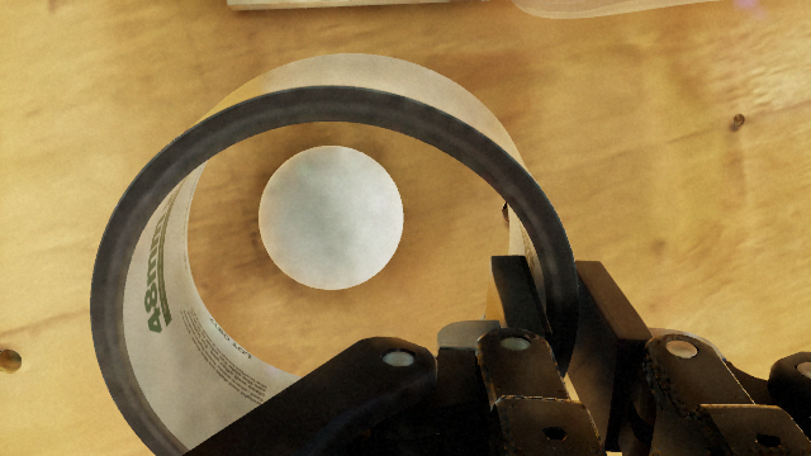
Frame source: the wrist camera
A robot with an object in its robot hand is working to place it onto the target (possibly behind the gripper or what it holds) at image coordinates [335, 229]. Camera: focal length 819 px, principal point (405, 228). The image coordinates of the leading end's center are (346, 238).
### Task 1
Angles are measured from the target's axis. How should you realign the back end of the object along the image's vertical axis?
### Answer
Tilt it up

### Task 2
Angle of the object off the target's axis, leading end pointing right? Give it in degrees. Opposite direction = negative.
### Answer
8

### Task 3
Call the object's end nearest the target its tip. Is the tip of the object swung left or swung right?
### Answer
It's swung right.
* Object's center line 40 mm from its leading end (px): (332, 304)
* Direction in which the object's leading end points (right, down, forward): [0.00, -0.31, 0.95]

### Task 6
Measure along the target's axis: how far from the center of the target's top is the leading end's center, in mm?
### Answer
Hard to tell from nearly end-on: about 0 to 13 mm. A side view would settle it.
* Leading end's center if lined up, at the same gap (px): (338, 236)
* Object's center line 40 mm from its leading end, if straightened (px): (360, 275)
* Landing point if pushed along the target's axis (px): (343, 231)
